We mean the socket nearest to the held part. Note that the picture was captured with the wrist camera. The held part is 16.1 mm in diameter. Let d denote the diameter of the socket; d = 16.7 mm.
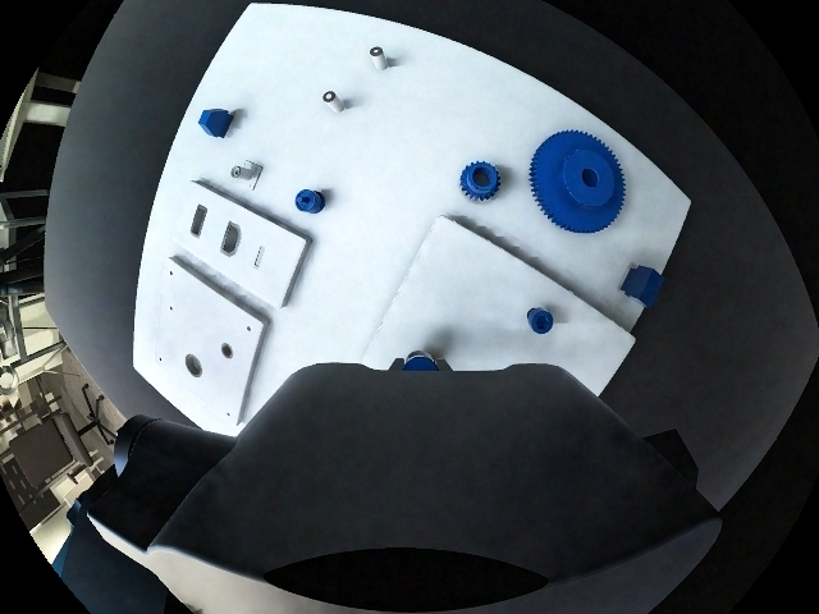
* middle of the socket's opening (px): (419, 363)
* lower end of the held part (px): (418, 369)
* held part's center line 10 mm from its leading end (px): (418, 370)
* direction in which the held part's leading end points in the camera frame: [0.02, 0.15, 0.99]
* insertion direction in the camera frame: [0.11, -0.24, 0.97]
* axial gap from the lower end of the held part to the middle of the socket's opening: 7.2 mm
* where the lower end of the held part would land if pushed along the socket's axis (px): (419, 364)
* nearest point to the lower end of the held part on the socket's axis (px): (418, 368)
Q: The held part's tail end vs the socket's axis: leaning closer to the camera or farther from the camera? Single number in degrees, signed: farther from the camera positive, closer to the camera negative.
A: -23
